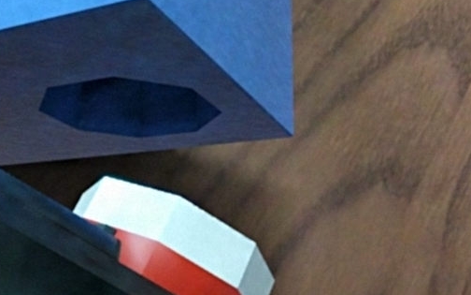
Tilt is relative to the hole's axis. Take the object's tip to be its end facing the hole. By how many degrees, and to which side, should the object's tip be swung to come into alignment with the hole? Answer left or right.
23 degrees, left

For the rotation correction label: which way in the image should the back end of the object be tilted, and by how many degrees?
Right, 23°

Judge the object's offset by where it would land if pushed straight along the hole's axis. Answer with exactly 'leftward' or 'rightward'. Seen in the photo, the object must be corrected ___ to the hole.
leftward

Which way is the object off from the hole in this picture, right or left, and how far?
Right, 12 mm

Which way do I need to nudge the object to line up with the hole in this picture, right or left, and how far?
Left, 12 mm

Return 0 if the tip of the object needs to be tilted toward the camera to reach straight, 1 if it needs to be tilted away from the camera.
0

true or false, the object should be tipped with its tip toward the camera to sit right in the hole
true

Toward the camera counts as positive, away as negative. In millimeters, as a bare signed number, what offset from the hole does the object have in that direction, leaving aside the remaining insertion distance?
13
